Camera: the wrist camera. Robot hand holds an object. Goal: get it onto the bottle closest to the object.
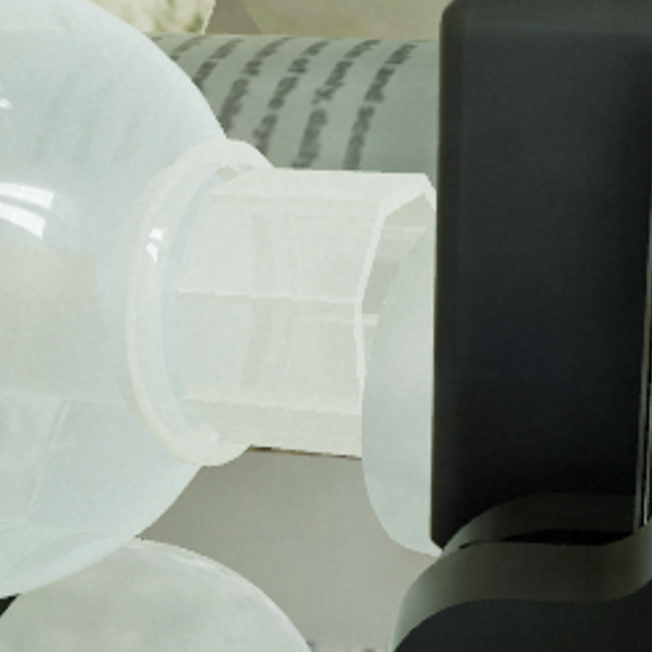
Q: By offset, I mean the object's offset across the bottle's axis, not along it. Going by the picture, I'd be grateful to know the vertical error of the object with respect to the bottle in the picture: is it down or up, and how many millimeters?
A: Down, 4.4 mm
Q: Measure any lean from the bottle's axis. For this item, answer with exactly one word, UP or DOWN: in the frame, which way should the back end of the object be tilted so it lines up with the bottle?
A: UP
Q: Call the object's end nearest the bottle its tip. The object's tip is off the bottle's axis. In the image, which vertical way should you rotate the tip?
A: Down
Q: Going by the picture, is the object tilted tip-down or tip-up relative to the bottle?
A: tip-up
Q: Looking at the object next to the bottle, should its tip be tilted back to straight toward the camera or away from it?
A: Its tip should be tilted back toward the camera.
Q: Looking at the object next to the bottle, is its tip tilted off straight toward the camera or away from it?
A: Its tip is tilted off away from the camera.
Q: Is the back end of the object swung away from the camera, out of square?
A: No
